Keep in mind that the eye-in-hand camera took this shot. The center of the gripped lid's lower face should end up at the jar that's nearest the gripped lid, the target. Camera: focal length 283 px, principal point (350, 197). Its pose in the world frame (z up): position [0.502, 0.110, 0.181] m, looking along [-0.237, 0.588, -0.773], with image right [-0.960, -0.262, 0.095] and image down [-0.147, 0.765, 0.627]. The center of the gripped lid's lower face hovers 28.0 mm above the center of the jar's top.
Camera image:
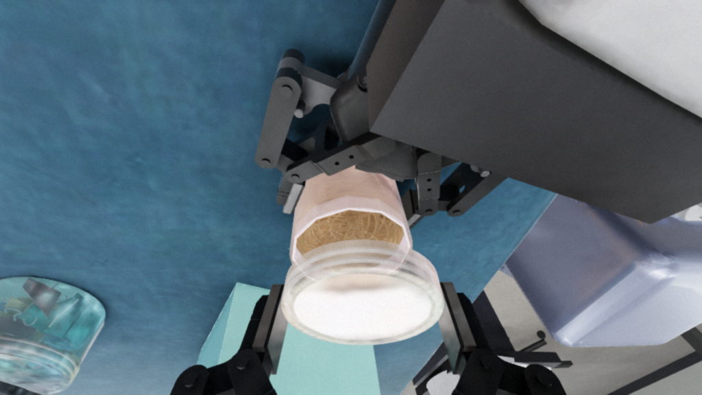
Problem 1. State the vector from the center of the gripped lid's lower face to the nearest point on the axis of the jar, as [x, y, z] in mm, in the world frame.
[2.7, 4.3, 0.0]

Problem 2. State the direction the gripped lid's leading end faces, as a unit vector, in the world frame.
[-0.09, -0.08, -0.99]

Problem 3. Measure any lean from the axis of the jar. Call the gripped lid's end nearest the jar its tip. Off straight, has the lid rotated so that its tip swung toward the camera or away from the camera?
Toward the camera

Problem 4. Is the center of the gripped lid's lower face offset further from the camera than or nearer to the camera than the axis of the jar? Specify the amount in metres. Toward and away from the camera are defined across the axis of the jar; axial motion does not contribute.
nearer, 0.0031 m

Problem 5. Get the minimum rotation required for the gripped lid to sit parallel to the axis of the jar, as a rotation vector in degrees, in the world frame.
[4, -5, 0]

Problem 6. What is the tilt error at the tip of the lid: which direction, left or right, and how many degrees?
Right, 6°

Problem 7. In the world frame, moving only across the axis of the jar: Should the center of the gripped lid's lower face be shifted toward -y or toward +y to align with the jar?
+y

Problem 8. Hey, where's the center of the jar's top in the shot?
(350, 253)

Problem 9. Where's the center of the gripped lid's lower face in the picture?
(361, 287)

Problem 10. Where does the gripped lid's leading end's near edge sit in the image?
(355, 239)

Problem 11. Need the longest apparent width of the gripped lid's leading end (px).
152 px

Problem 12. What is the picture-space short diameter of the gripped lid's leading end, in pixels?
82 px

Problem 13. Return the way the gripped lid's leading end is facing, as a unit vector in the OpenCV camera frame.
[0.01, -0.67, 0.74]

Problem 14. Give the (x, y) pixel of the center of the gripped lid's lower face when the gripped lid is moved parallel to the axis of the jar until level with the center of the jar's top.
(356, 249)

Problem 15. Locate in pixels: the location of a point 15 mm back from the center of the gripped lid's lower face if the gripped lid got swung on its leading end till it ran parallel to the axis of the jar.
(365, 313)

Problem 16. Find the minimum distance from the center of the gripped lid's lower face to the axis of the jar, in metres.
0.0051 m
